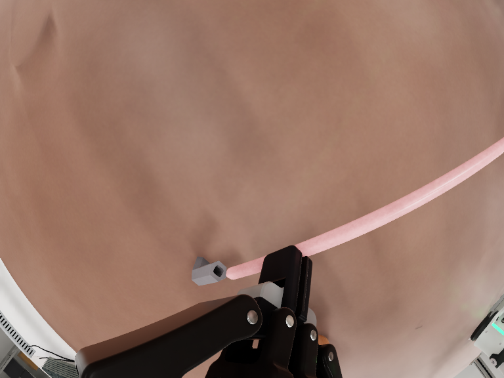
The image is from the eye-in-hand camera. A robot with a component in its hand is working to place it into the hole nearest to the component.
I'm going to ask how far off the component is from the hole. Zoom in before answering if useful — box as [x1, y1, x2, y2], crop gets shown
[190, 240, 290, 340]
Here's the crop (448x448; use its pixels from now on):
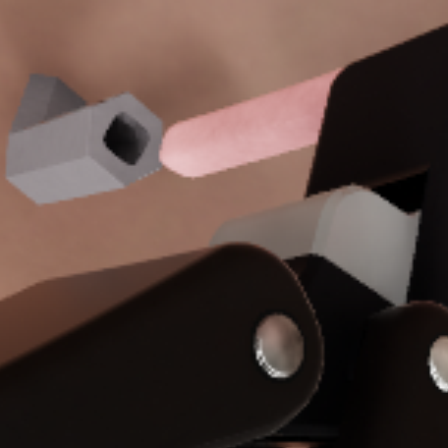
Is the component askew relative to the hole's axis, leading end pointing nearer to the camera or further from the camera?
Nearer
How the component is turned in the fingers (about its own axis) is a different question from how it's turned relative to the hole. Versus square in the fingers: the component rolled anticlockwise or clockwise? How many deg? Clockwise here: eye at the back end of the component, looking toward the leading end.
Anticlockwise, 5 degrees
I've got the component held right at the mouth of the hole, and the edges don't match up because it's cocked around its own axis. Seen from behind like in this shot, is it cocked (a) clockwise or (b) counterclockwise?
b
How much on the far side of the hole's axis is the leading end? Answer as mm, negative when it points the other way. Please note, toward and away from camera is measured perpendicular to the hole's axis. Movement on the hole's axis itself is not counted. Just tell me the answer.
-4.5
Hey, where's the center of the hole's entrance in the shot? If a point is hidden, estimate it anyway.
[126, 138]
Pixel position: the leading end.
[174, 153]
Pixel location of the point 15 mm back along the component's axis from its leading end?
[238, 134]
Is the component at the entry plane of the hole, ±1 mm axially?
No
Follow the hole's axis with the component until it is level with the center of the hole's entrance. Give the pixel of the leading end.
[113, 169]
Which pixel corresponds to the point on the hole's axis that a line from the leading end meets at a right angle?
[187, 120]
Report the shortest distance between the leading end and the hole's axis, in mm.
6.5 mm
